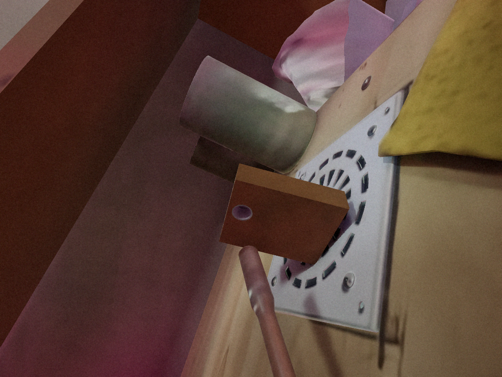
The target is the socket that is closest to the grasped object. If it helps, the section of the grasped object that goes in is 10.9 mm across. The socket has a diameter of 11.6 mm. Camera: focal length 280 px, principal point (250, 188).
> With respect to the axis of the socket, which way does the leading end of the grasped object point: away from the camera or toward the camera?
away

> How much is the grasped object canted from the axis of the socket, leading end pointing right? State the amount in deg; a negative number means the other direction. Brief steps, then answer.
Leading end at (247, 252)
50 mm back along its center line: (272, 336)
If it were straight, that would be at (235, 344)
The difference has a component of 35.1 px right
At about 2.43 px/mm, that's 35.1 / 2.43 = 14.4 mm
Its back end leans asin(14.4 / 50) = 17° that way, so its leading end points left
=> -17

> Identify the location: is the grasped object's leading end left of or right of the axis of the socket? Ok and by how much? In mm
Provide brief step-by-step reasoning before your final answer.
Leading end at (247, 252), socket at (242, 212)
Gap along the axis ≈ 28.9 mm
Pushed straight in, it lands at (252, 217)
Its miss has a component of 10.9 px right
Scale that way ≈ 1.56 px/mm
Offset = 10.9 / 1.56 = 7.0 mm
=> right, 7.0 mm

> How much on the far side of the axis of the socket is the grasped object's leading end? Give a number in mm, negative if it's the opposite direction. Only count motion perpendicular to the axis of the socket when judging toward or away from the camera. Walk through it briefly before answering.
Leading end at (247, 252), socket at (242, 212)
Gap along the axis ≈ 28.9 mm
Pushed straight in, it lands at (252, 217)
Its miss has a component of 3.4 px away from the camera
Scale that way ≈ 1.18 px/mm
Offset = 3.4 / 1.18 = 2.9 mm
=> 2.9

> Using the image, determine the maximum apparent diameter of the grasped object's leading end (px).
20 px

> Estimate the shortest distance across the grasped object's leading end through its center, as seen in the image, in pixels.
14 px

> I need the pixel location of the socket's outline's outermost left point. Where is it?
(233, 211)

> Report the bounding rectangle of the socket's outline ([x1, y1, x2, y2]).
[233, 205, 251, 219]

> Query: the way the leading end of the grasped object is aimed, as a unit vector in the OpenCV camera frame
[-0.21, -0.50, 0.84]
